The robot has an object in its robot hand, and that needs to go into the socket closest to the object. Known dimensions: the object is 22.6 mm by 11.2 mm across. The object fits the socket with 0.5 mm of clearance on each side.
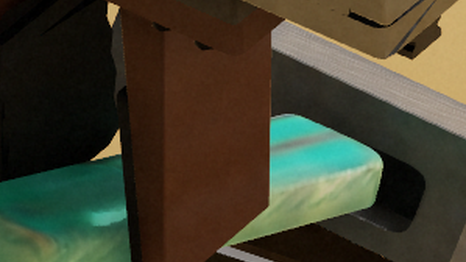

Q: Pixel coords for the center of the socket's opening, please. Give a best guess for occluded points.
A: [363, 181]

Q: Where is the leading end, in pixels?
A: [331, 159]

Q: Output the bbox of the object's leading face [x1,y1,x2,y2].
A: [275, 107, 389, 211]

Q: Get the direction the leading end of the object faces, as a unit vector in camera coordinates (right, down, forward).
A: [0.55, -0.12, 0.82]

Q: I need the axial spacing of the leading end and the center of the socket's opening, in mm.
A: 9.2 mm

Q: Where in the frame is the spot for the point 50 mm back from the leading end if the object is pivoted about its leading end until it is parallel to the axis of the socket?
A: [180, 127]

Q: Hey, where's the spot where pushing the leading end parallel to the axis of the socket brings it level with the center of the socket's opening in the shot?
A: [358, 164]

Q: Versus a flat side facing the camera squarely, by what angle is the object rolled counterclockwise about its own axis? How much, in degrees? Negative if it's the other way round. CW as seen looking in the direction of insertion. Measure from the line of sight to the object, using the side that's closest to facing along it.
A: -34

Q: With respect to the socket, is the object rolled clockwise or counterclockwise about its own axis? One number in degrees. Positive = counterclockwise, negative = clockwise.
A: 0

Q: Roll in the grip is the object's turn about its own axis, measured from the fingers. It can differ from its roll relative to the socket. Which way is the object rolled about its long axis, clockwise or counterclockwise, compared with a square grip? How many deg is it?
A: clockwise, 1 degree

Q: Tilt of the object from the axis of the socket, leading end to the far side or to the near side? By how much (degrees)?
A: near side, 3 degrees

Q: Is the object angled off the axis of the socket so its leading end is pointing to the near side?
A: yes

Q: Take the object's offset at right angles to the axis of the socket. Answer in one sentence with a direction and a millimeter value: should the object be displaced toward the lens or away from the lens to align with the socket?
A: It should be displaced 1.8 mm toward the lens.

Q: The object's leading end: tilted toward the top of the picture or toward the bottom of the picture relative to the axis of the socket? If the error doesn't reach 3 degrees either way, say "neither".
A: up

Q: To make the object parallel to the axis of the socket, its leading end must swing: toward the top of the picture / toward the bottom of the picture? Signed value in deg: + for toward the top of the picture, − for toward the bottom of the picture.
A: -15

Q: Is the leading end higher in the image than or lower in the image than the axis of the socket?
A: higher

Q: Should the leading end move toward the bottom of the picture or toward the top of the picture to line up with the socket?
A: down

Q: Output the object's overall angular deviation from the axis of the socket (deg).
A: 15 degrees
